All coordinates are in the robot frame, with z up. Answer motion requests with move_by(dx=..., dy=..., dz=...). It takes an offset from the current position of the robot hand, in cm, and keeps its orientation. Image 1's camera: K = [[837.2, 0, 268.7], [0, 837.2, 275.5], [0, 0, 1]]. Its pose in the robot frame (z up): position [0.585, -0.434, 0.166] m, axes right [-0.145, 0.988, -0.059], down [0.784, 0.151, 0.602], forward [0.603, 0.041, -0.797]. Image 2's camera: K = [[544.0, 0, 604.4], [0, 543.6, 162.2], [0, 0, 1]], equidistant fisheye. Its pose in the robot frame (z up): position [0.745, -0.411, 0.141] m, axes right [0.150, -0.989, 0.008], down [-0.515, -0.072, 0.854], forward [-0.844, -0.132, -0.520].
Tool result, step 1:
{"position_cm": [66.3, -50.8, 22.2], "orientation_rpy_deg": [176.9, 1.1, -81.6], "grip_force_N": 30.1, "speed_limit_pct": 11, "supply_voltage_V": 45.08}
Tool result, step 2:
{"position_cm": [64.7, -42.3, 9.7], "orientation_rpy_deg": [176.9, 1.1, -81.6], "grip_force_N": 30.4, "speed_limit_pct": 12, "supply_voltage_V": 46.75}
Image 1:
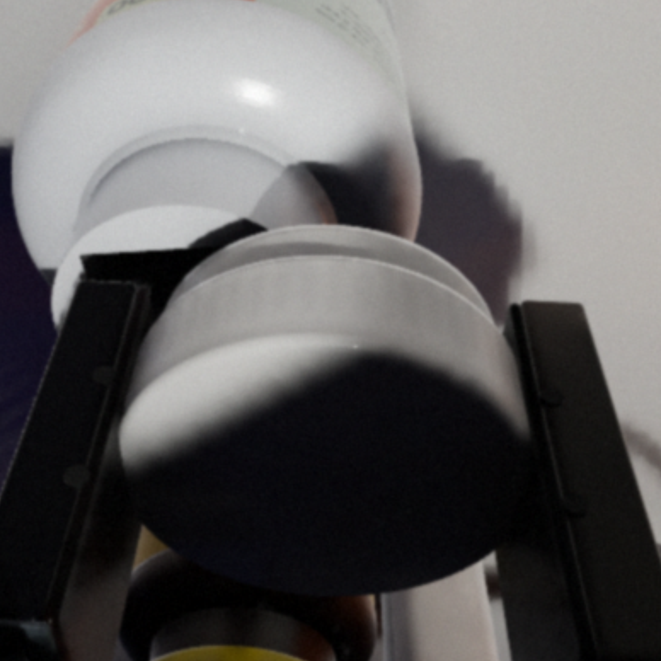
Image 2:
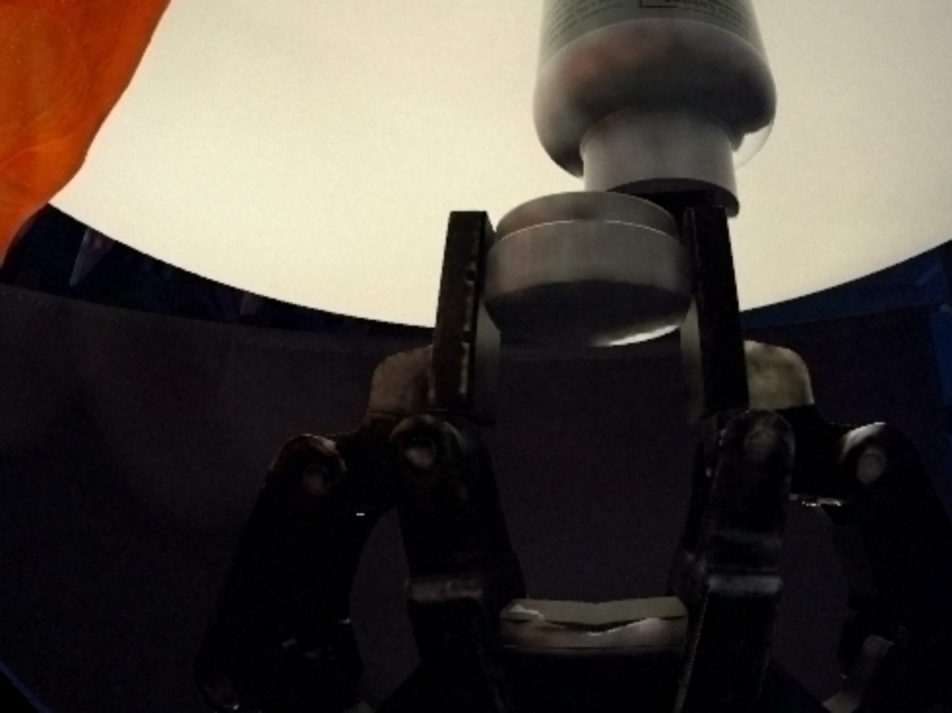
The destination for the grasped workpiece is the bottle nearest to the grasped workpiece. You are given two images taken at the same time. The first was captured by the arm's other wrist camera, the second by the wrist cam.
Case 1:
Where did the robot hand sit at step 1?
[66.3, -50.8, 22.2]
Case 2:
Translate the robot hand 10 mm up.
move_by(dx=0.0, dy=0.0, dz=1.0)
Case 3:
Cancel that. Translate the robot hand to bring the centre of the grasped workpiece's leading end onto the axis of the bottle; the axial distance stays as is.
move_by(dx=0.2, dy=-1.5, dz=0.0)
